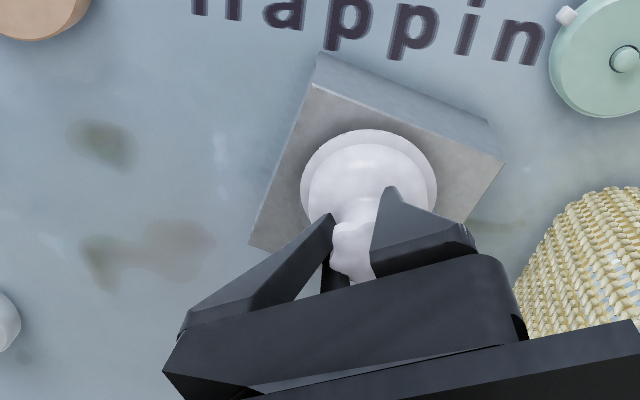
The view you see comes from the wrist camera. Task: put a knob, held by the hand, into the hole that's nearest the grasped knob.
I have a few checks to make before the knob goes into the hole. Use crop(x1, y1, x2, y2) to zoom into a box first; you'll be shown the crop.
crop(250, 20, 550, 320)
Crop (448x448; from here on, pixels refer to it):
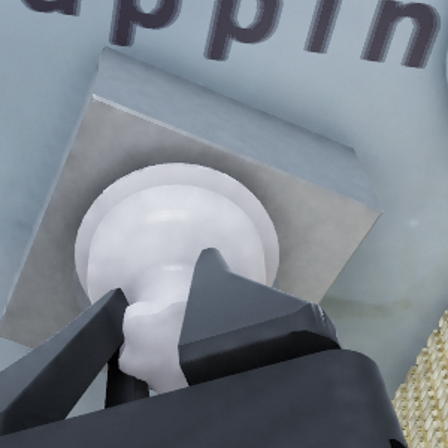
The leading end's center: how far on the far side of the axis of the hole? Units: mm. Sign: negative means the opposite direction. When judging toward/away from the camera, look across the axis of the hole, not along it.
-13.1
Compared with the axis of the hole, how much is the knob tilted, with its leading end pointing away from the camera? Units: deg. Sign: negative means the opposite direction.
+2
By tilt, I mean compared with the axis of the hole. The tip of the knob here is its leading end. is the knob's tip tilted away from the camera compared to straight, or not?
yes
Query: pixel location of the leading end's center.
(175, 254)
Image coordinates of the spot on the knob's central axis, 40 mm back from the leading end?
(174, 345)
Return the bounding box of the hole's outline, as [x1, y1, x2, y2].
[74, 192, 279, 363]
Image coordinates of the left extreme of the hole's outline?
(73, 284)
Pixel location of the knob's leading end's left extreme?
(77, 254)
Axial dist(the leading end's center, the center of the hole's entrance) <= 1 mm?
no
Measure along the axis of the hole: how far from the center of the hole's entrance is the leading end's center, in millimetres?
5.2 mm
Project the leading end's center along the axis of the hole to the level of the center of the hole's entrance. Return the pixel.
(175, 244)
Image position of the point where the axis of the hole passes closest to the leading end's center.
(175, 294)
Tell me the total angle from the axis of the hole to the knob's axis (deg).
2 degrees
